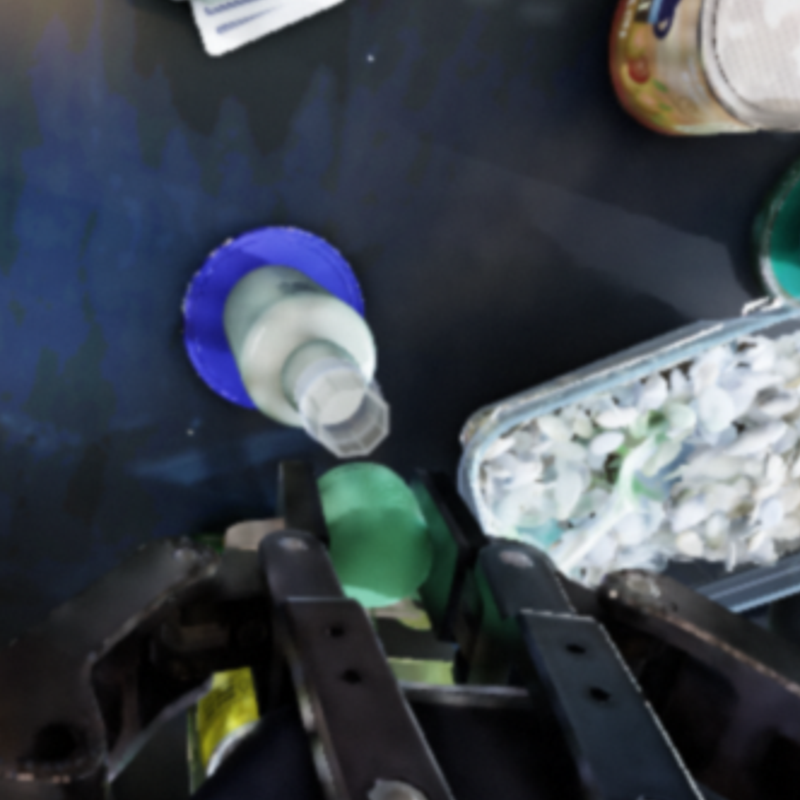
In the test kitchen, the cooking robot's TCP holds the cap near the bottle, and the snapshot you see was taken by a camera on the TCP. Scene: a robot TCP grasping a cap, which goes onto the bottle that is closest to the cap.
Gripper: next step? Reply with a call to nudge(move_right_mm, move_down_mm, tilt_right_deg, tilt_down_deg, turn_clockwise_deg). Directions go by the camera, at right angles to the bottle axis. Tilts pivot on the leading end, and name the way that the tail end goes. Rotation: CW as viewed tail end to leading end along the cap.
nudge(7.2, -9.0, 6, -2, 0)

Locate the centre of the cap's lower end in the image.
(357, 511)

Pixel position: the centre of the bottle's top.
(353, 423)

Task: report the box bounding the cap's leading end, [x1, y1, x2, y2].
[303, 462, 412, 557]

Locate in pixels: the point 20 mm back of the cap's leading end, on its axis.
(371, 557)

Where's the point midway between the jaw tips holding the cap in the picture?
(355, 503)

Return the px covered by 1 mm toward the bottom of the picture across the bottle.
3.5

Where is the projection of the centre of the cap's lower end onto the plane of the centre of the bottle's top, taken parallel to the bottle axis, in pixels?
(324, 454)
